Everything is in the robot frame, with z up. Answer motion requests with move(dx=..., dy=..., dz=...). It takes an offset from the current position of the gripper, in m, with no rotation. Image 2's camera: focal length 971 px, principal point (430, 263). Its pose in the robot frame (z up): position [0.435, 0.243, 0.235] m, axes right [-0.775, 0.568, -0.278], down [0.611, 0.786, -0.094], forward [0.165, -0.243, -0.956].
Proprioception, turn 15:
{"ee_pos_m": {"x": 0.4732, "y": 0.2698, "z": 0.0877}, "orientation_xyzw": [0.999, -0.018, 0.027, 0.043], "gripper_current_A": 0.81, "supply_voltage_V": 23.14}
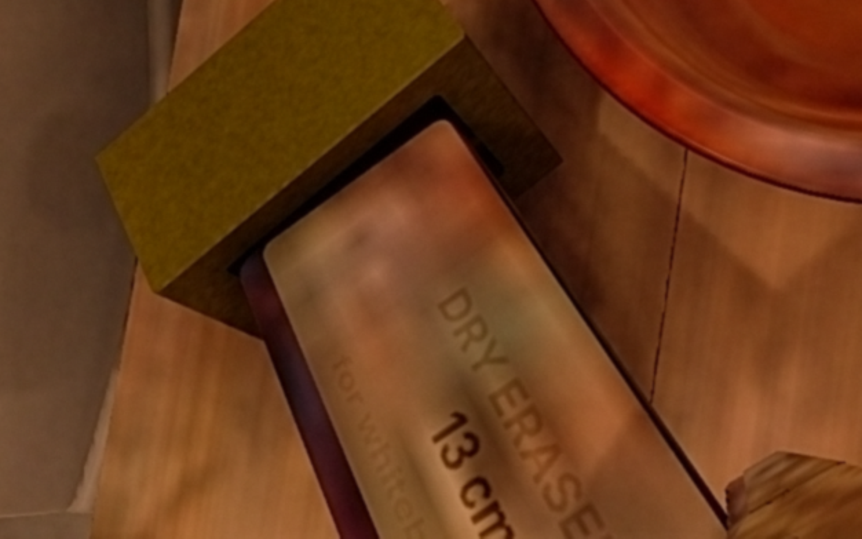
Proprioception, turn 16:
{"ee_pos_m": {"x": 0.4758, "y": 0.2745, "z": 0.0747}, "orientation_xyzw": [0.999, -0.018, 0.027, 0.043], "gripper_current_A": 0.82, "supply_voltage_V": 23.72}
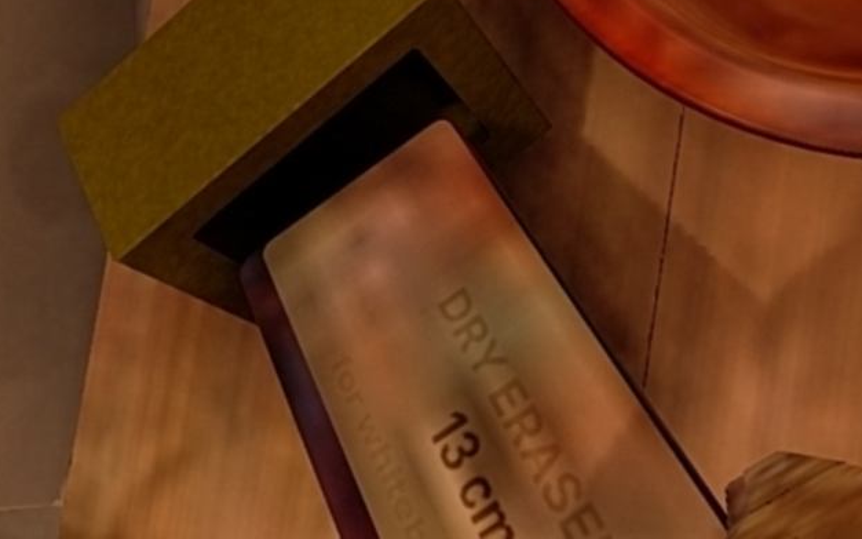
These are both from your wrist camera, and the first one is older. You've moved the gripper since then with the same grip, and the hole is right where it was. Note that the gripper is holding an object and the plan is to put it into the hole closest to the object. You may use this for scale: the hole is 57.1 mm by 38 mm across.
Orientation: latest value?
[0.999, -0.018, 0.027, 0.043]

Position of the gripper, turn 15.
{"x": 0.4732, "y": 0.2698, "z": 0.0877}
